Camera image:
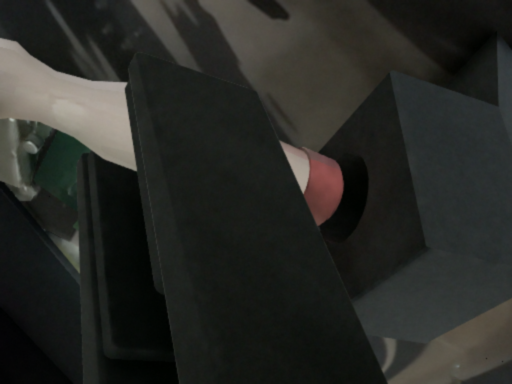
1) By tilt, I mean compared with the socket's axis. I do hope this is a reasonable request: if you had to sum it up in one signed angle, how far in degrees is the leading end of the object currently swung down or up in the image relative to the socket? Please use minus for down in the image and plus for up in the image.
-5°
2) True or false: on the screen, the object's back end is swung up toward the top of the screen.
True
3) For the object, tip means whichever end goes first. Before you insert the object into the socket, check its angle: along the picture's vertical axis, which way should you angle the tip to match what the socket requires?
Up
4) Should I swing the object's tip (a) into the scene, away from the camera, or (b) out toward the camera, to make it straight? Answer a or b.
b
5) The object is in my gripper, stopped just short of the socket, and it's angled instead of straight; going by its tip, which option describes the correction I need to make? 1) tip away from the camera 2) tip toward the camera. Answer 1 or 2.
2
